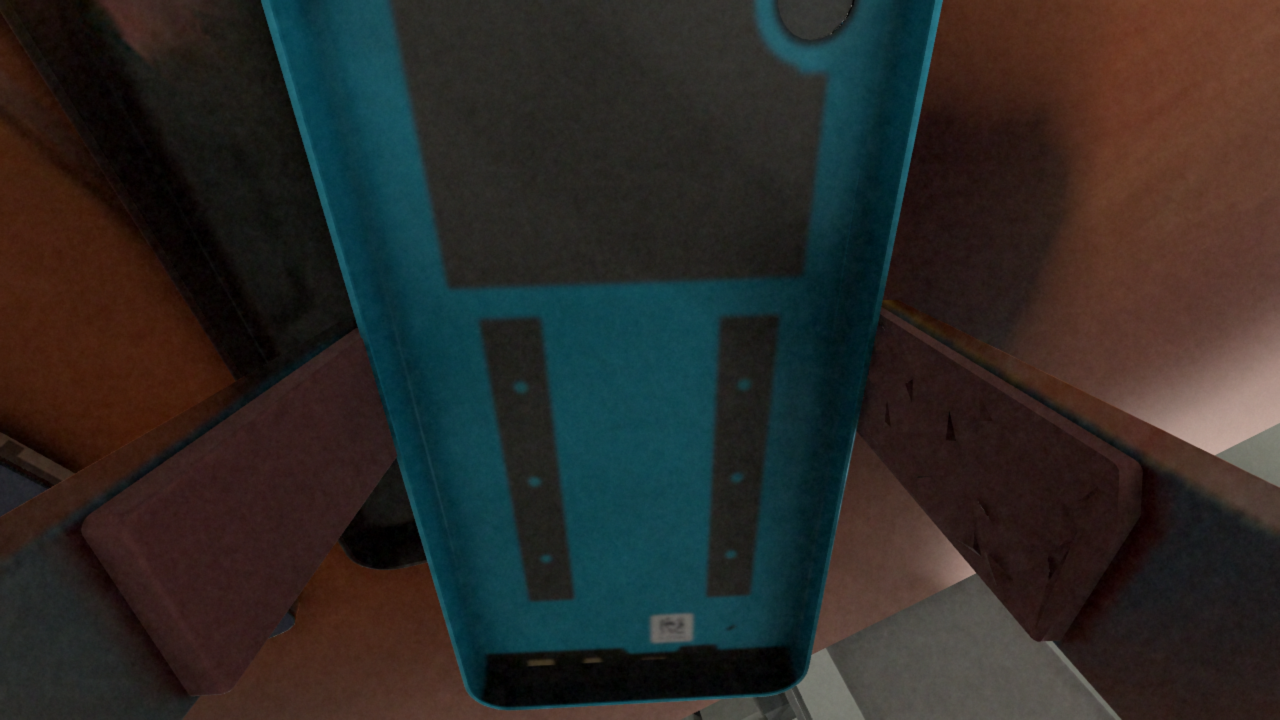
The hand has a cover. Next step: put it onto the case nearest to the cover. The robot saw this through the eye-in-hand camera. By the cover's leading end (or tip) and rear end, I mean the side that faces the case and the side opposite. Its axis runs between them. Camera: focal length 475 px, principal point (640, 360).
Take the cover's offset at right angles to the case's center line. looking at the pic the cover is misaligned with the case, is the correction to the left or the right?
to the left
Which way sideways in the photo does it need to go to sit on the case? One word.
left
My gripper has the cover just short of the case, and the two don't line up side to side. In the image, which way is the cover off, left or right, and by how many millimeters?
Right, 32 mm
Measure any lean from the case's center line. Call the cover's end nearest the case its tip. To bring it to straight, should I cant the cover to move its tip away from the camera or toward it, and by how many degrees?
Tip toward the camera, 12°
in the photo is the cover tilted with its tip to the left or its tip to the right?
right
